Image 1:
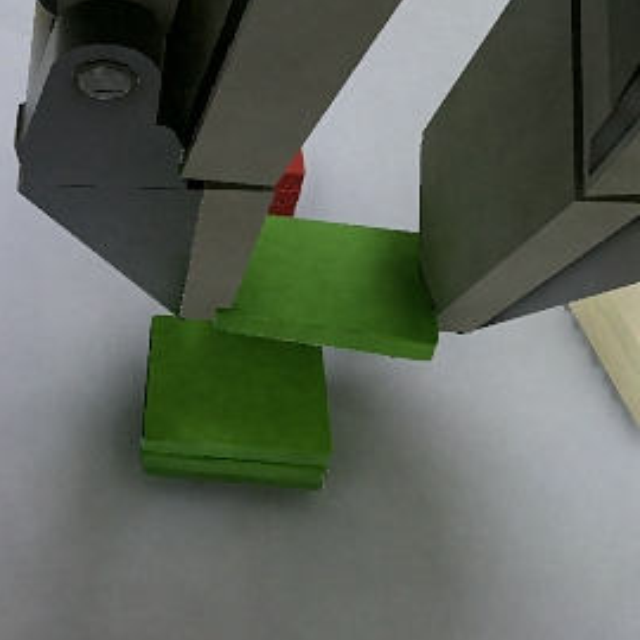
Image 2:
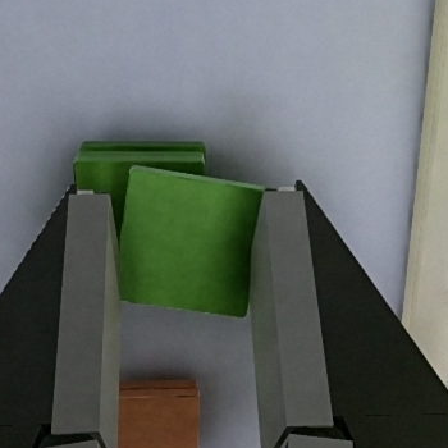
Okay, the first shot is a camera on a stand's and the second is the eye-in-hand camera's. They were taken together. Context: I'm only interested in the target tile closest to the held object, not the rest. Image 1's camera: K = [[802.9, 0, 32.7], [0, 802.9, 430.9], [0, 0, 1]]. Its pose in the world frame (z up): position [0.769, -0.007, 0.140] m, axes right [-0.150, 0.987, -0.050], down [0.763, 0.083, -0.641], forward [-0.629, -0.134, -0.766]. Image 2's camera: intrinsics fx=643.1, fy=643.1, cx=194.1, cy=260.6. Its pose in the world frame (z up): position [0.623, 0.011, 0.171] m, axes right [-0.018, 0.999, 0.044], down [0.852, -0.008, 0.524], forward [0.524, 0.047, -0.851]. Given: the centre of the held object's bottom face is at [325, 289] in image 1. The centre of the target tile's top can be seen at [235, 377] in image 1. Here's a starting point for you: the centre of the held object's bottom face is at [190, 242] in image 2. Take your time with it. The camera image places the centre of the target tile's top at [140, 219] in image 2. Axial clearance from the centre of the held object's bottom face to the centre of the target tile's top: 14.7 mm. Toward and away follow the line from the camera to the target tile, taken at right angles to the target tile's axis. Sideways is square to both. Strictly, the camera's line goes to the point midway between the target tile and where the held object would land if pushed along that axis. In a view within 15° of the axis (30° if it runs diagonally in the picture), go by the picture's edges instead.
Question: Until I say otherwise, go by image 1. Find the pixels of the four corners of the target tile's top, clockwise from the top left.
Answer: [150, 312], [321, 323], [335, 455], [140, 438]

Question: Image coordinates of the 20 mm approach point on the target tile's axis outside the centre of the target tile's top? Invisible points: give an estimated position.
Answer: [258, 268]

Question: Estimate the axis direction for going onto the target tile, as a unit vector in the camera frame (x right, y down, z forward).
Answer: [0.05, 0.64, 0.77]

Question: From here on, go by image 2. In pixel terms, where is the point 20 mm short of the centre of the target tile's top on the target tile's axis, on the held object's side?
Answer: [137, 272]

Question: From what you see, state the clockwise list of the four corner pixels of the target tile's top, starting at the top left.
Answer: [71, 160], [205, 160], [202, 272], [81, 273]

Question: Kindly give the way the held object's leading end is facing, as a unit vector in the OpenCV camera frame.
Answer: [-0.04, -0.43, 0.90]

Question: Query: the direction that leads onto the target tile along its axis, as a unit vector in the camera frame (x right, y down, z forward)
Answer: [-0.04, -0.52, 0.85]

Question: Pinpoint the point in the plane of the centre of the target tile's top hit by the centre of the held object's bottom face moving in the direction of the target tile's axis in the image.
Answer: [187, 206]

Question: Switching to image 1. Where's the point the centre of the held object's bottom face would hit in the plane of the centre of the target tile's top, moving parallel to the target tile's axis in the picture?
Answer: [302, 367]

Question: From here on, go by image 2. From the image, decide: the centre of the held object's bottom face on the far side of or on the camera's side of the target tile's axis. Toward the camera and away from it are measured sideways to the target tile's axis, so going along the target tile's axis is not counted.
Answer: camera's side

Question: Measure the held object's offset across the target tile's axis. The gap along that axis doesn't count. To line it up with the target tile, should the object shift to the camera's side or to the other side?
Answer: the other side

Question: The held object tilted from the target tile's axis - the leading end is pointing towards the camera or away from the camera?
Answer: away

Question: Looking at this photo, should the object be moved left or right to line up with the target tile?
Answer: It should be moved left.

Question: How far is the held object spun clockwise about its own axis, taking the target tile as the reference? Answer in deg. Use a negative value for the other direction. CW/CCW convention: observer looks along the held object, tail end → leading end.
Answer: 9

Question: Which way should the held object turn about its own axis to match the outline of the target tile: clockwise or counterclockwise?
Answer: counterclockwise

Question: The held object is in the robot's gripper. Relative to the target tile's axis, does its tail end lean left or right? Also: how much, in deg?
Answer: 1 degree left

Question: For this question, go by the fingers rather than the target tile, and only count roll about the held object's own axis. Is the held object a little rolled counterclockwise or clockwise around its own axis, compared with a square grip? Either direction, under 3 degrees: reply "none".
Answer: clockwise

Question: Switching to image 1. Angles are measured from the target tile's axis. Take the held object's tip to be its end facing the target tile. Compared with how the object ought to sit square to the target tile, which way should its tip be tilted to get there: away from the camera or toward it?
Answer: Away from the camera

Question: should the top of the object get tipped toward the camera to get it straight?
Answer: yes
